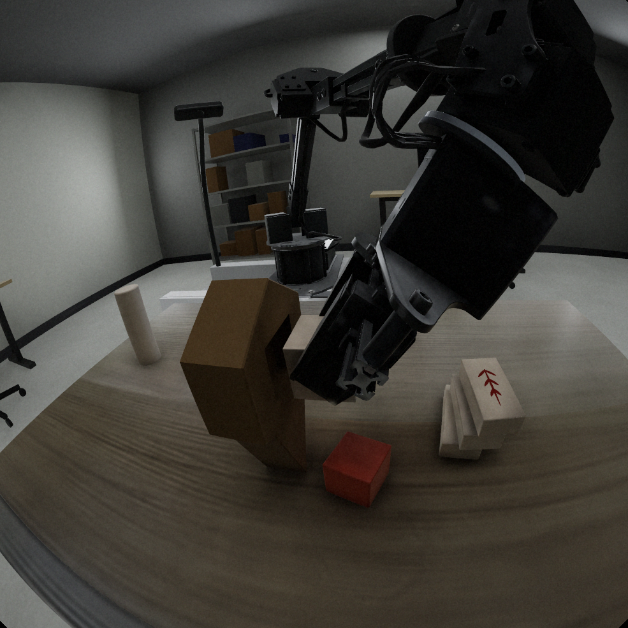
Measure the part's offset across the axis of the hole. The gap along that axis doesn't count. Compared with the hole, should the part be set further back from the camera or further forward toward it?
Further forward

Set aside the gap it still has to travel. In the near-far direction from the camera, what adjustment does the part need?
Move it nearer the camera.

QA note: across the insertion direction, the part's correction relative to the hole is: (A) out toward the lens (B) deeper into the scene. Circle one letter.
A

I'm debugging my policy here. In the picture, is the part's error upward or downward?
Upward

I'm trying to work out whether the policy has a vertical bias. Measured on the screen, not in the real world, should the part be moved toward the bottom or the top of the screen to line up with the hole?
Bottom

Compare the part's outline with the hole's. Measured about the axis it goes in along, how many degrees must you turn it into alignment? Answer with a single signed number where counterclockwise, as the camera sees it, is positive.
-3 degrees

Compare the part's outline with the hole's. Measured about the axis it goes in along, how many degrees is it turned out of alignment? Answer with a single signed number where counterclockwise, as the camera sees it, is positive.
+3 degrees

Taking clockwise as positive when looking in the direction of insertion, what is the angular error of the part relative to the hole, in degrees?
-3°
